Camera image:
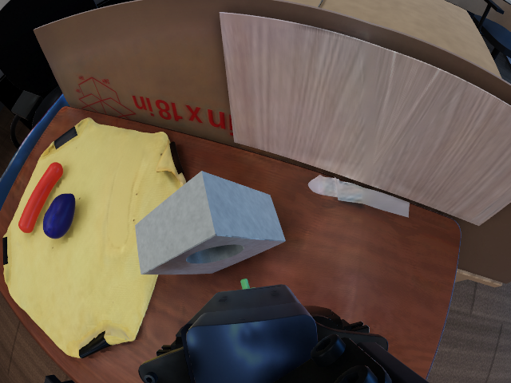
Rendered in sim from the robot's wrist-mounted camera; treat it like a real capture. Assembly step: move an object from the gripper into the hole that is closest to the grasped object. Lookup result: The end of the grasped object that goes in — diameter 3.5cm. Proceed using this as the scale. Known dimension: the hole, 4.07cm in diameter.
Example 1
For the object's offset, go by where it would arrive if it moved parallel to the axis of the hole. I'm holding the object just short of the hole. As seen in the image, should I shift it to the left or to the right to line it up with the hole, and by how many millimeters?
To the left, 13.6 mm
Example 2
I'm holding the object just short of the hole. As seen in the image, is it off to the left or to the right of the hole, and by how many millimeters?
To the right, 13.6 mm
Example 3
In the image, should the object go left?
Yes
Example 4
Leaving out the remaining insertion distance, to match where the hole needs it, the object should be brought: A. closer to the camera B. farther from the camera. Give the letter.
B
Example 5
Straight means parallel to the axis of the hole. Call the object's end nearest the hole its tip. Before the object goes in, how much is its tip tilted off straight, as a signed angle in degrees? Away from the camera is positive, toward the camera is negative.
+6°
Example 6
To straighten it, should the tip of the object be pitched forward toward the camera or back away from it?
The tip should be pitched forward toward the camera.
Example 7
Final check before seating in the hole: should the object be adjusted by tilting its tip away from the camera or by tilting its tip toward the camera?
It should be adjusted by tilting its tip 6° toward the camera.
